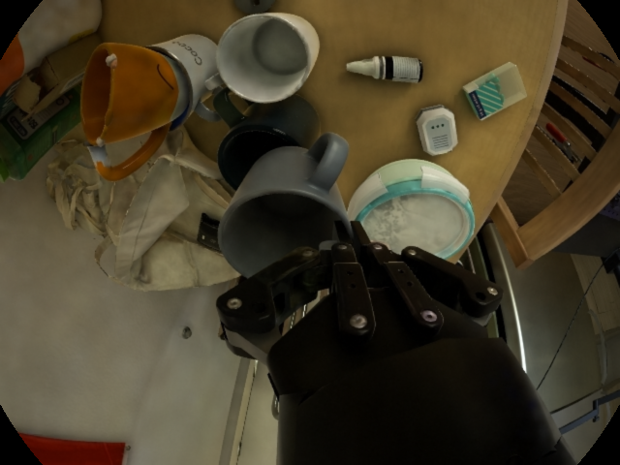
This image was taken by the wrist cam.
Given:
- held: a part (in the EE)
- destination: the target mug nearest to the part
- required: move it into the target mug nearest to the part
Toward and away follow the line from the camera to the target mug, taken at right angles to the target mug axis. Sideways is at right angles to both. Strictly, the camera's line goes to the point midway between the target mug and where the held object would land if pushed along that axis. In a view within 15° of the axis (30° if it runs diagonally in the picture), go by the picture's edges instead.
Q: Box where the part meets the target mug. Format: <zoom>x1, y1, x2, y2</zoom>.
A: <zoom>130, 20, 410, 300</zoom>
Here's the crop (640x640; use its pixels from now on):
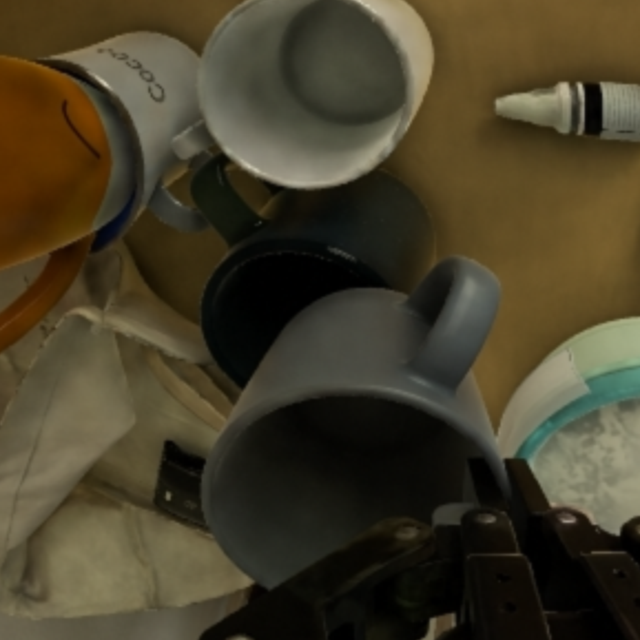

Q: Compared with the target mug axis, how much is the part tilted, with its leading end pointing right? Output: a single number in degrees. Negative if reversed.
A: -4

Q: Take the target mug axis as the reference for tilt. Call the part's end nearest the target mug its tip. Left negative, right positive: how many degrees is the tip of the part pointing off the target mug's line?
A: -4°

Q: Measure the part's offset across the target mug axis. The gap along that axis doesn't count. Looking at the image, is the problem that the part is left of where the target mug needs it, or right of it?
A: It's right of it.

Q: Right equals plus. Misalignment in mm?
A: 31.5 mm

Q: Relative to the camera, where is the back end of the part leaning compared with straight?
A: Toward the camera

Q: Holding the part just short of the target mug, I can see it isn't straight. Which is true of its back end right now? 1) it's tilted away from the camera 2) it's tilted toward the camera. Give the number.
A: 2

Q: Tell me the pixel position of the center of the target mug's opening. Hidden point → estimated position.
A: [300, 340]

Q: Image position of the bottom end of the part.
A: [369, 374]

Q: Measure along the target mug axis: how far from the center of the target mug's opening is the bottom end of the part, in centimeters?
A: 1.36 cm

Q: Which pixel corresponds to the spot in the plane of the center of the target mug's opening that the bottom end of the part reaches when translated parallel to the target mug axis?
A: [375, 353]

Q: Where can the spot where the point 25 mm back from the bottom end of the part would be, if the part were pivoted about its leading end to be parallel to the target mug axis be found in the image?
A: [355, 418]
